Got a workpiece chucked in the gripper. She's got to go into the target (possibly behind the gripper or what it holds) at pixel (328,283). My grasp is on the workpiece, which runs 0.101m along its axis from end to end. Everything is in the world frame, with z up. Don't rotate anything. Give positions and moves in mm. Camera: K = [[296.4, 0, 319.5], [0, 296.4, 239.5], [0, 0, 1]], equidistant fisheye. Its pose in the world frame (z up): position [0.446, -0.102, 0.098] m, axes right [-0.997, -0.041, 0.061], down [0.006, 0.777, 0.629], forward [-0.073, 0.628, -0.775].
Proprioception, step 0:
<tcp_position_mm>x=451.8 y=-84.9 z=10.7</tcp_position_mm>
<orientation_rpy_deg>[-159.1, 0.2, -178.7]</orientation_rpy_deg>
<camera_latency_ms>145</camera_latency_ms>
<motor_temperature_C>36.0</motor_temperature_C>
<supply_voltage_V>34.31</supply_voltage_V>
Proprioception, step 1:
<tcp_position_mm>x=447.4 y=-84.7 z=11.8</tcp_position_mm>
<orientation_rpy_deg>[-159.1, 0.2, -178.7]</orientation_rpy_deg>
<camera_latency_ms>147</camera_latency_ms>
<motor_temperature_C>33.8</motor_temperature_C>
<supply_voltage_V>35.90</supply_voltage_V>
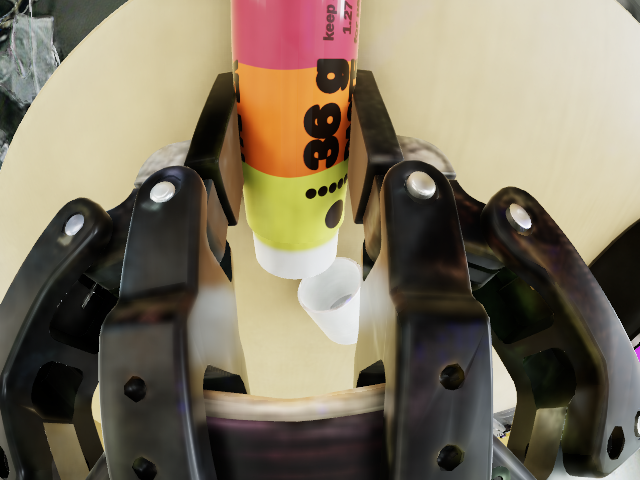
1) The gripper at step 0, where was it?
x=451.8 y=-84.9 z=10.7
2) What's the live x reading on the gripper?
447.4 mm
